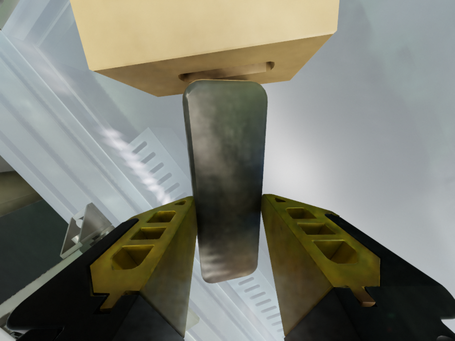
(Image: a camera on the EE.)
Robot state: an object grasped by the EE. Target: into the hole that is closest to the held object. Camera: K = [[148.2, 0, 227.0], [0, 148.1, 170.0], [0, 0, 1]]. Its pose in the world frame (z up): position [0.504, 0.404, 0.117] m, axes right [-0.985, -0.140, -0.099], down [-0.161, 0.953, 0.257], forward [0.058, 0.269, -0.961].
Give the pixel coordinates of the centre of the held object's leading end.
[226, 80]
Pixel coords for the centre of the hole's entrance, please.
[225, 72]
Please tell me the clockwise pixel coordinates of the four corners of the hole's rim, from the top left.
[174, 74], [276, 60], [271, 70], [184, 82]
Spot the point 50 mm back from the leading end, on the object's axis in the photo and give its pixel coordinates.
[228, 175]
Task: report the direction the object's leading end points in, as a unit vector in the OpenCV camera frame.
[-0.02, -0.94, -0.33]
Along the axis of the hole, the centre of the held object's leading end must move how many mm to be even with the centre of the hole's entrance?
5.1 mm
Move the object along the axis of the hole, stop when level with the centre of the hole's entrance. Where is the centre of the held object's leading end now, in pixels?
[225, 68]
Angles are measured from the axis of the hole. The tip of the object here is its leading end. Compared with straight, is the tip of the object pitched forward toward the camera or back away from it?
The tip is pitched forward toward the camera.
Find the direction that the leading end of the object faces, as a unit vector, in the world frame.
[0.15, -0.99, 0.07]
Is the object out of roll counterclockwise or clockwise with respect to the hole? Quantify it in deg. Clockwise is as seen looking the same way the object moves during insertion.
clockwise, 17°
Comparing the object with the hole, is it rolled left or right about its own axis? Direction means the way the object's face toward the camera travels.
right
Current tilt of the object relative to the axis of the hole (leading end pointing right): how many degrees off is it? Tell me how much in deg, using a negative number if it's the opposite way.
4
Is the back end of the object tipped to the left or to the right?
left
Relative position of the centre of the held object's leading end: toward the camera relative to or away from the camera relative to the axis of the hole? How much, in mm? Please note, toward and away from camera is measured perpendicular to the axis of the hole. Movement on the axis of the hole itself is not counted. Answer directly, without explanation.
toward, 5.4 mm
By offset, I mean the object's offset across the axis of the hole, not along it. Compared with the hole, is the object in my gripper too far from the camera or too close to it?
It's too close to the camera.
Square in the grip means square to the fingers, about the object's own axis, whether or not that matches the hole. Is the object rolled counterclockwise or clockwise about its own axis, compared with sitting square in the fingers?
clockwise
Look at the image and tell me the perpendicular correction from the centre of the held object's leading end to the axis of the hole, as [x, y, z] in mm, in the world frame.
[0.8, 0.2, -5.3]
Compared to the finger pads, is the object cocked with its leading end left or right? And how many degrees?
0°
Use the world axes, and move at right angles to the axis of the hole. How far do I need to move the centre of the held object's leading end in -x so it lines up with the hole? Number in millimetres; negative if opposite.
-0.8
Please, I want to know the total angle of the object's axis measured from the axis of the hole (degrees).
6°
